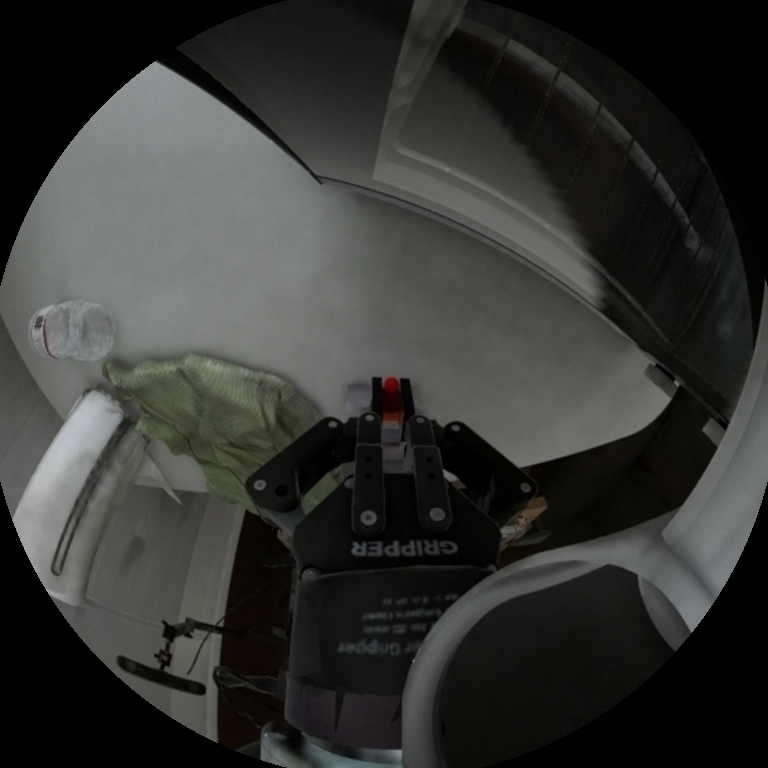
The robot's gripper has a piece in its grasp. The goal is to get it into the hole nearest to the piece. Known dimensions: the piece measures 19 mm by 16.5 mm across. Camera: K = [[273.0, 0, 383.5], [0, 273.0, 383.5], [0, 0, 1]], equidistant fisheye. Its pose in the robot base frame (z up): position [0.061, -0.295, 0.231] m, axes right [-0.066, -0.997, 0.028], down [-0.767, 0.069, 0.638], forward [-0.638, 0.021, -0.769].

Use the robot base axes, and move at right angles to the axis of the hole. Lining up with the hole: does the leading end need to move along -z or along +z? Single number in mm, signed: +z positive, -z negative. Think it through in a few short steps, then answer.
Move right ≈ 2.8 mm, along [-0.12, -0.99, 0.12]
Move farther from the camera ≈ -0.2 mm, along [-0.01, -0.12, -0.99]
z: 2.8 × 0.12 + -0.2 × -0.99 = 0.5 mm
Answer: 0.5
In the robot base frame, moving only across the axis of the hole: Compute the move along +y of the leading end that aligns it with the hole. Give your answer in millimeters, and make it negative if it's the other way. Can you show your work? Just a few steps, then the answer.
Move right ≈ 2.8 mm, along [-0.12, -0.99, 0.12]
Move farther from the camera ≈ -0.2 mm, along [-0.01, -0.12, -0.99]
y: 2.8 × -0.99 + -0.2 × -0.12 = -2.7 mm
Answer: -2.7
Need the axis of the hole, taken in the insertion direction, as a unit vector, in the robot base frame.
[-0.99, 0.12, 0.00]
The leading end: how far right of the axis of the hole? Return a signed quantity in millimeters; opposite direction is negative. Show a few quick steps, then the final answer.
Leading end at (388, 415), hole at (390, 437)
Gap along the axis ≈ 23.7 mm
Pushed straight in, it lands at (386, 436)
Its miss has a component of 3.8 px left
Scale that way ≈ 1.34 px/mm
Offset = 3.8 / 1.34 = 2.8 mm
Answer: -2.8
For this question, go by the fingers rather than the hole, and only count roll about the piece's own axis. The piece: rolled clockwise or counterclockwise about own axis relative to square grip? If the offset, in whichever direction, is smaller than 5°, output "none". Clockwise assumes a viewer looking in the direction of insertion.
none
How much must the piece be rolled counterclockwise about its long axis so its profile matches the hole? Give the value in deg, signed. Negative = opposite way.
0
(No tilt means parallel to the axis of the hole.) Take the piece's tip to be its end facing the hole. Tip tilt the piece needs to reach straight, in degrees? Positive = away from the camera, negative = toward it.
+4°
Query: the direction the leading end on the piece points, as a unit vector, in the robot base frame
[-0.99, 0.14, 0.08]
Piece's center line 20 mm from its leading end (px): (390, 391)
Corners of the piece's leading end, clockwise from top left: (375, 407), (400, 408), (402, 423), (375, 422)
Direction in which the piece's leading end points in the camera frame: [-0.07, 0.82, 0.57]
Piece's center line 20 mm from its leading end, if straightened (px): (390, 393)
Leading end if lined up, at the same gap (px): (392, 415)
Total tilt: 4°
